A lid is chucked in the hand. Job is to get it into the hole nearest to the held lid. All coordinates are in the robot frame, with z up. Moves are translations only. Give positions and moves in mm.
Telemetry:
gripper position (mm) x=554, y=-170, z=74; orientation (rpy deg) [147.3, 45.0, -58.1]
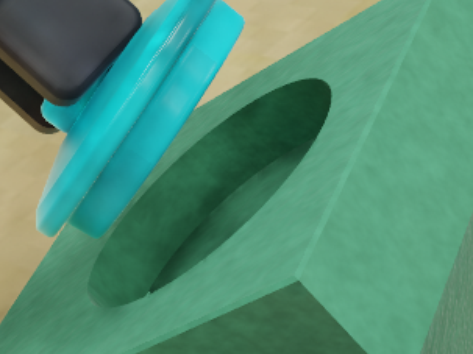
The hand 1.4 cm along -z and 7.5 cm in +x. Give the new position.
x=629, y=-170, z=60
